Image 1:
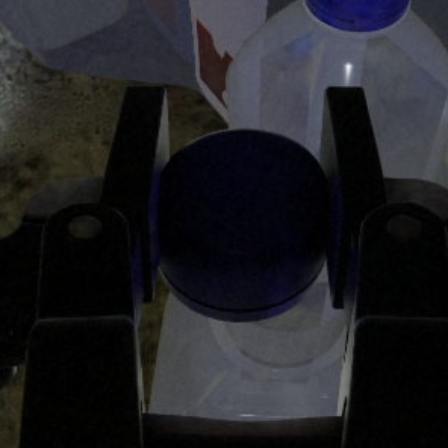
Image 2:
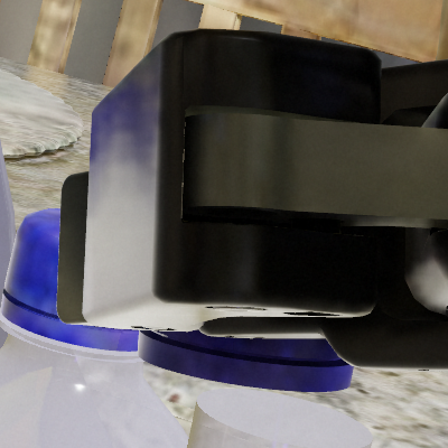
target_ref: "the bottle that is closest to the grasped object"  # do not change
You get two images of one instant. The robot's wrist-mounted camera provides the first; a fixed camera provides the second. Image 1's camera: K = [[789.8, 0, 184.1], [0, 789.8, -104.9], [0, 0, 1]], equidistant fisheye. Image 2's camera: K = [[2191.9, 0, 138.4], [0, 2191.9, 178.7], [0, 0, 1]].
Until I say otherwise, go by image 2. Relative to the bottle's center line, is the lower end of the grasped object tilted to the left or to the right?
Right
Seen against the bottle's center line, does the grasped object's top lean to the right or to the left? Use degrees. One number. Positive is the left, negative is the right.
+4
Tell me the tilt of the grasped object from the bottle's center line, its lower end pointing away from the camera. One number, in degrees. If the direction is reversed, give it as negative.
-5
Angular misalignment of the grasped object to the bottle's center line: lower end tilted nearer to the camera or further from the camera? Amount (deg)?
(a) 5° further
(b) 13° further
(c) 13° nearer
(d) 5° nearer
d
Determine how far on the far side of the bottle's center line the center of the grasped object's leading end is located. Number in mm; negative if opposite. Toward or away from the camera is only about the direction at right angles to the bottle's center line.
-5.1
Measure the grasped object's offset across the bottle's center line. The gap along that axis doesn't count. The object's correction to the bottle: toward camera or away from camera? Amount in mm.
Away from camera, 5.1 mm.
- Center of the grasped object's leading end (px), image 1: [242, 251]
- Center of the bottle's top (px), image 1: [289, 270]
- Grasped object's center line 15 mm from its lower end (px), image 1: [241, 202]
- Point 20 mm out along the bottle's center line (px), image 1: [295, 217]
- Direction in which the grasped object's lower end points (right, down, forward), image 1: [0.05, 0.87, 0.49]
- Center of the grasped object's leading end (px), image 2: [243, 369]
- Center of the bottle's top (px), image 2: [284, 417]
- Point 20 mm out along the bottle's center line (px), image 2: [315, 285]
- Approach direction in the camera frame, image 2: [-0.21, 0.96, 0.17]
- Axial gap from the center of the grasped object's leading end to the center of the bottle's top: 6.8 mm
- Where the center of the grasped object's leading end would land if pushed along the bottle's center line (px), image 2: [233, 414]
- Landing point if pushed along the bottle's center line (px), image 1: [241, 268]
